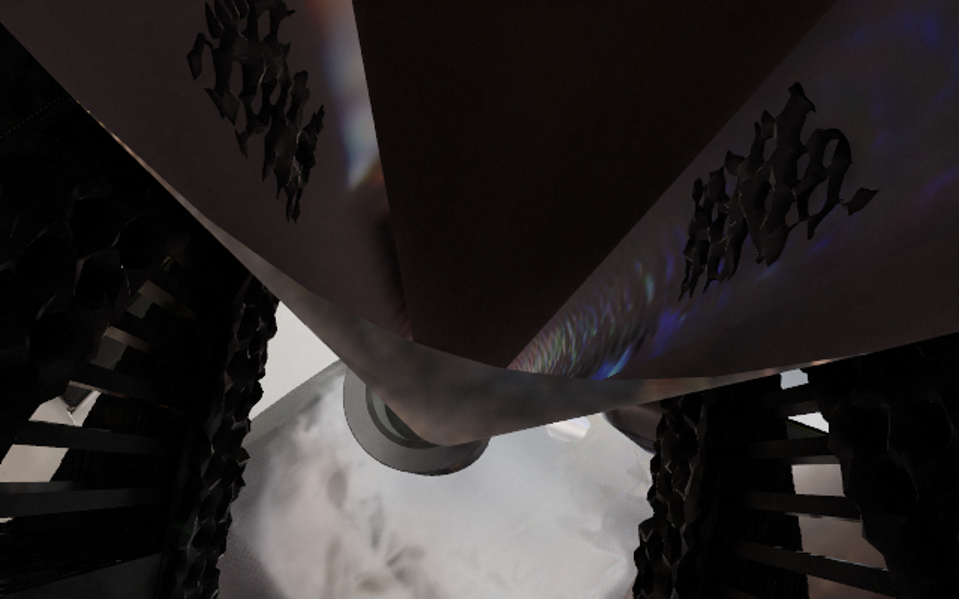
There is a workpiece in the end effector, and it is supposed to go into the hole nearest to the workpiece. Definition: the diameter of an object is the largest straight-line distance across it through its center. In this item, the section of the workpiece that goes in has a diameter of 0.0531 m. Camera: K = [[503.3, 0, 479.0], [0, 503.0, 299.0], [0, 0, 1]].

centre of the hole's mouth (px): [421, 389]
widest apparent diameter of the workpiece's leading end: 98 px
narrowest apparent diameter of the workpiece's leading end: 95 px
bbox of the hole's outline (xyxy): [372, 340, 471, 441]
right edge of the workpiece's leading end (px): [496, 395]
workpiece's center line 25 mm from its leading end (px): [449, 390]
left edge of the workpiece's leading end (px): [399, 394]
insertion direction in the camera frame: [0.02, 0.31, 0.95]
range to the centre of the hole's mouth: 28.6 cm
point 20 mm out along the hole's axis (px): [417, 383]
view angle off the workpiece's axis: 6.1°
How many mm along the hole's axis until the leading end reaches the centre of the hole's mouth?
Hard to tell from nearly end-on: about 0 to 12 mm. A side view would settle it.
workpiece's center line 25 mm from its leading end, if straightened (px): [444, 388]
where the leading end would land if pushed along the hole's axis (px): [448, 396]
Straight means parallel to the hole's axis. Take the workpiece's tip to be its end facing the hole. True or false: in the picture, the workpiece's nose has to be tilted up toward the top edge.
False
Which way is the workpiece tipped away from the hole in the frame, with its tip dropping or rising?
rising
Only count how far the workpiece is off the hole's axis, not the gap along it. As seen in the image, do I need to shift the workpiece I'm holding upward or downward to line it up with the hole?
upward
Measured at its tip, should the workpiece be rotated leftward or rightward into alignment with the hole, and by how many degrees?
Rightward, 6.0°
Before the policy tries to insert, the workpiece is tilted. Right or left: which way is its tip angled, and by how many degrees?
Left, 6.0 degrees
